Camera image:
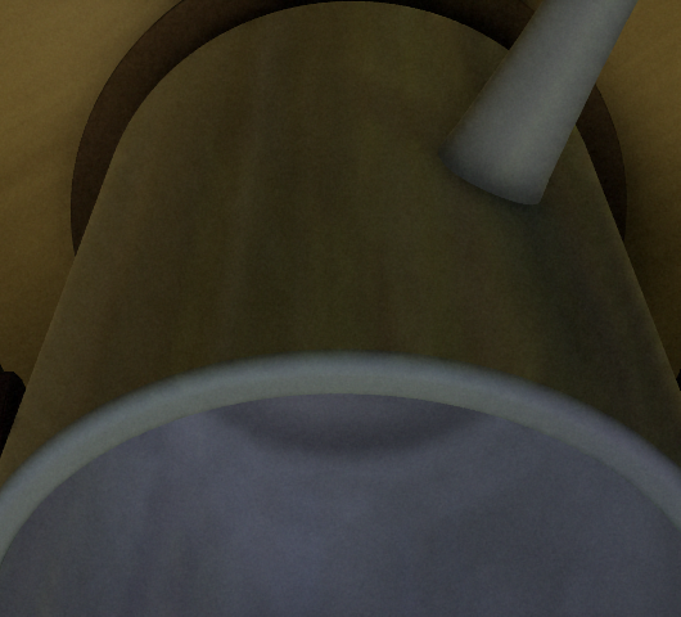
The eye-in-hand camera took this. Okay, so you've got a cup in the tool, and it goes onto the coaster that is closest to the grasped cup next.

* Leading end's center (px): (345, 247)
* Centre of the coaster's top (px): (343, 240)
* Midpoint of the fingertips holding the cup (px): (344, 404)
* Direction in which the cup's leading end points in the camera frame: [0.07, -0.51, 0.85]
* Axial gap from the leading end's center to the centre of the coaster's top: 6 mm
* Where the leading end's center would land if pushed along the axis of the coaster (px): (345, 235)
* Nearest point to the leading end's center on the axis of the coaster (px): (344, 252)
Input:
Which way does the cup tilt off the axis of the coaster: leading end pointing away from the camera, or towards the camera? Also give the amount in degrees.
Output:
4 deg towards
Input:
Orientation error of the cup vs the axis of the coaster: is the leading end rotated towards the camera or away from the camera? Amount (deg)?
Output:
4 deg towards
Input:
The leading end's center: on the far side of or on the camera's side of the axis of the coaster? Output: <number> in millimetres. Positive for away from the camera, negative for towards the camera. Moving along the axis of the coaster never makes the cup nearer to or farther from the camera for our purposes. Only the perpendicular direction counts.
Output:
-1
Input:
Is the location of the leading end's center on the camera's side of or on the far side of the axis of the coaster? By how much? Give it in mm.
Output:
1 mm to the camera's side
